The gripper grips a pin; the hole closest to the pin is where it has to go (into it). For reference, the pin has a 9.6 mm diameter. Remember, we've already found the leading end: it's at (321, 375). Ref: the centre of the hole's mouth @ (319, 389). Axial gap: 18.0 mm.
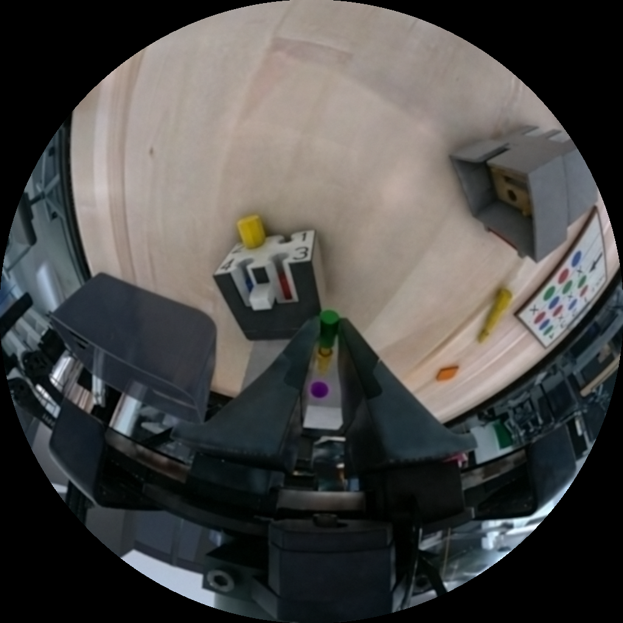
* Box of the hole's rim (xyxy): [310, 382, 327, 397]
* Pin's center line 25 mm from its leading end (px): (324, 354)
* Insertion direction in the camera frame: [-0.09, 0.71, 0.69]
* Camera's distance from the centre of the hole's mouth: 16.1 cm
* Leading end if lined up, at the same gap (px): (322, 378)
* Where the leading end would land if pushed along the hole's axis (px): (318, 387)
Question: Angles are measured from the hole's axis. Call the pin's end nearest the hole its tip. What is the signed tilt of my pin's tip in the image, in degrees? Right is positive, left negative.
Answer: 4°
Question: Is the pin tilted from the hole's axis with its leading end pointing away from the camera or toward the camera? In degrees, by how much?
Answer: 0°
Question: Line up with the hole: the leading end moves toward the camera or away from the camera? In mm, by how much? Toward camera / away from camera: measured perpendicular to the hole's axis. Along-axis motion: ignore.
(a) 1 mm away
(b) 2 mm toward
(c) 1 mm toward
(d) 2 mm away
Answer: b
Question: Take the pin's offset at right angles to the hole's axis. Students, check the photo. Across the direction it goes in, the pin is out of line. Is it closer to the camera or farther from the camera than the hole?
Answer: Farther
